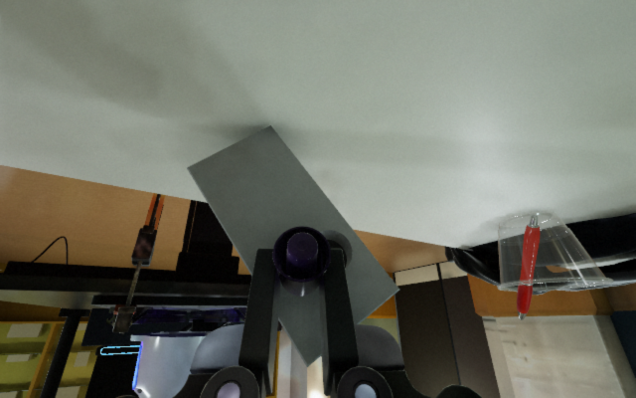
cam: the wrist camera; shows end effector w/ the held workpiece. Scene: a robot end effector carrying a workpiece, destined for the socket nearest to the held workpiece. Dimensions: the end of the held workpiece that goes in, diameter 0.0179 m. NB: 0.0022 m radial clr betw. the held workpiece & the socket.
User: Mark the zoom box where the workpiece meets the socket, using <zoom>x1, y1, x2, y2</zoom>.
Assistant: <zoom>210, 160, 430, 380</zoom>
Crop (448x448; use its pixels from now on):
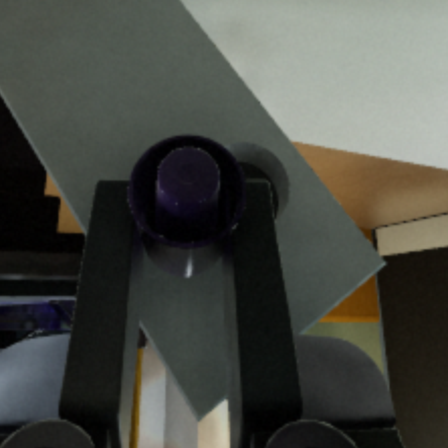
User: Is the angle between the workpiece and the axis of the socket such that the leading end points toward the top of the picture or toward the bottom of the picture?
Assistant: down
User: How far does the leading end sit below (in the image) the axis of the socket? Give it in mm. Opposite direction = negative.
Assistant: +15.2
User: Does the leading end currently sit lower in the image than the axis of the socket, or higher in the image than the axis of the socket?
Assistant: lower
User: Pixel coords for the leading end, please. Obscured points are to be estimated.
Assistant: [185, 233]
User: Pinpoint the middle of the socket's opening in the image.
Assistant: [244, 186]
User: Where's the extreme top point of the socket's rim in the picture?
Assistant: [243, 142]
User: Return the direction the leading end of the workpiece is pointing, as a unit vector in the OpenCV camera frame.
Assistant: [-0.07, 0.53, 0.84]
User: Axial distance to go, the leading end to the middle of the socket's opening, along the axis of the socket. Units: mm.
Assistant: Unclear from nearly end-on: probably 13 to 28 mm. A side view would help.
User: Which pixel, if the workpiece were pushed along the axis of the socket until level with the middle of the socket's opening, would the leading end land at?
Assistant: [184, 250]
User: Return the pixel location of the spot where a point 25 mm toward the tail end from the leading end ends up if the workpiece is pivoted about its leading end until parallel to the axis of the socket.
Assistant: [186, 207]
